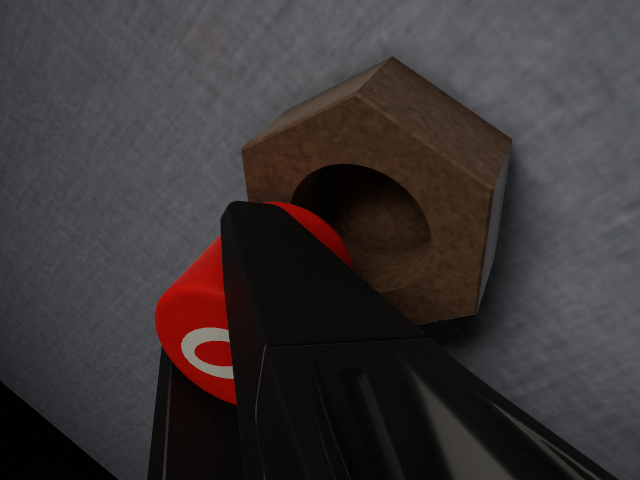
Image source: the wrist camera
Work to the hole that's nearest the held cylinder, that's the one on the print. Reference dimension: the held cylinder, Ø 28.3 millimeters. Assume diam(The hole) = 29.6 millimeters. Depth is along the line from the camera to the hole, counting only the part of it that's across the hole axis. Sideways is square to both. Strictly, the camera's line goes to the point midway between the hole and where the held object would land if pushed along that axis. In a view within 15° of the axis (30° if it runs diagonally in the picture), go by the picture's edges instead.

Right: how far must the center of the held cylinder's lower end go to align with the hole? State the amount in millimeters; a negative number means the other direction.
8
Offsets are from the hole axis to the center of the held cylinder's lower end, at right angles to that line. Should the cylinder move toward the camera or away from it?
toward
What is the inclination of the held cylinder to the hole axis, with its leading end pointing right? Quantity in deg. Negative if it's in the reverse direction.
-1
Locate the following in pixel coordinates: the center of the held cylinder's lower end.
[292, 258]
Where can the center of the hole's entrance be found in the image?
[357, 232]
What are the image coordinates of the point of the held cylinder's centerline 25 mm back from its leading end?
[233, 337]
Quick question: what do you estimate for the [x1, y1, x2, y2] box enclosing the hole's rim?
[289, 163, 430, 292]
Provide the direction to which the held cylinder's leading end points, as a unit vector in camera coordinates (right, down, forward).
[0.39, -0.54, 0.75]
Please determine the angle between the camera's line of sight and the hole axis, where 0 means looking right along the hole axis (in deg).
39°
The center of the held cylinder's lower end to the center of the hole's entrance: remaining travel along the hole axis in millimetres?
2 mm
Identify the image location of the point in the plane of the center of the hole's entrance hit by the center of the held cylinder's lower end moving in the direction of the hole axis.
[297, 251]
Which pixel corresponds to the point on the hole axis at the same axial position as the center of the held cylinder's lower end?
[352, 238]
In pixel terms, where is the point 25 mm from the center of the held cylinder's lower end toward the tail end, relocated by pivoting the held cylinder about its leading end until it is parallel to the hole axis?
[231, 336]
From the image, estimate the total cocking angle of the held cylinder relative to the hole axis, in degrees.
1°
